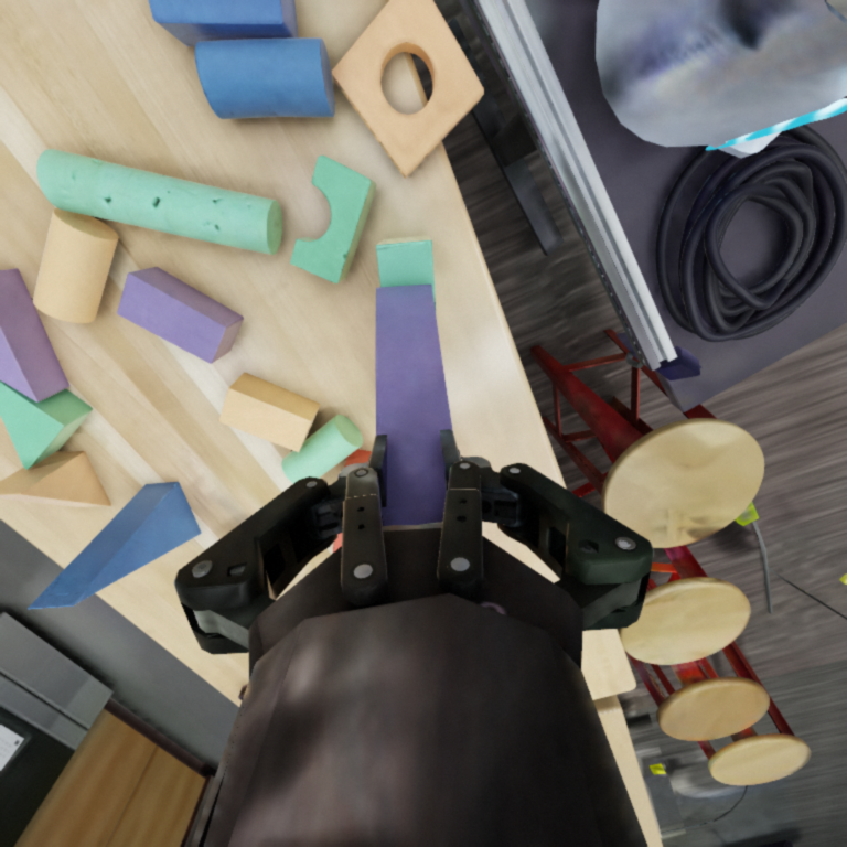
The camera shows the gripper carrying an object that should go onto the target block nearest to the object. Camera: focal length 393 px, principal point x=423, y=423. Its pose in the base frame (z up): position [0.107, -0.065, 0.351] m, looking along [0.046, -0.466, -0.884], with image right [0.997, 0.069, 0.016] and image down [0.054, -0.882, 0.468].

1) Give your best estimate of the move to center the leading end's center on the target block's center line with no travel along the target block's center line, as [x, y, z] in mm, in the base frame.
[4.4, -11.7, 0.0]
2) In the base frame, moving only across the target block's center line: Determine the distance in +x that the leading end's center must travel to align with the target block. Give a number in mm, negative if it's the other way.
+4.4
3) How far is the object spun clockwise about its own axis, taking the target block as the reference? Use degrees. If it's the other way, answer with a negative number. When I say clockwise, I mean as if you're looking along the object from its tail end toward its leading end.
+1
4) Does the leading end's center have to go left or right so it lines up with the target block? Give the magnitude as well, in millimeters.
right, 4.2 mm
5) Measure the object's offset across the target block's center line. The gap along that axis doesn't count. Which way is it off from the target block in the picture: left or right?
Left
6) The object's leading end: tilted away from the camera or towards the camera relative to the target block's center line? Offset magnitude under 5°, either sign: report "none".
none
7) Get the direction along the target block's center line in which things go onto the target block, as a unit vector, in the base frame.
[0.00, 0.00, -1.00]
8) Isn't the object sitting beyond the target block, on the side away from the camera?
No
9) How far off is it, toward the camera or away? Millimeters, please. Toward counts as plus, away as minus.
+11.8 mm
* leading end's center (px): x=408, y=340
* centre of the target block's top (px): x=413, y=355
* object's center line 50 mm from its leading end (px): x=406, y=363
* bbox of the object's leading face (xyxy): [375, 283, 436, 390]
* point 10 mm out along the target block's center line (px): x=413, y=360
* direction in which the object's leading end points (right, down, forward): [-0.02, -0.47, 0.88]
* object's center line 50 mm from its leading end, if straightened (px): x=406, y=363
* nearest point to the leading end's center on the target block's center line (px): x=413, y=356
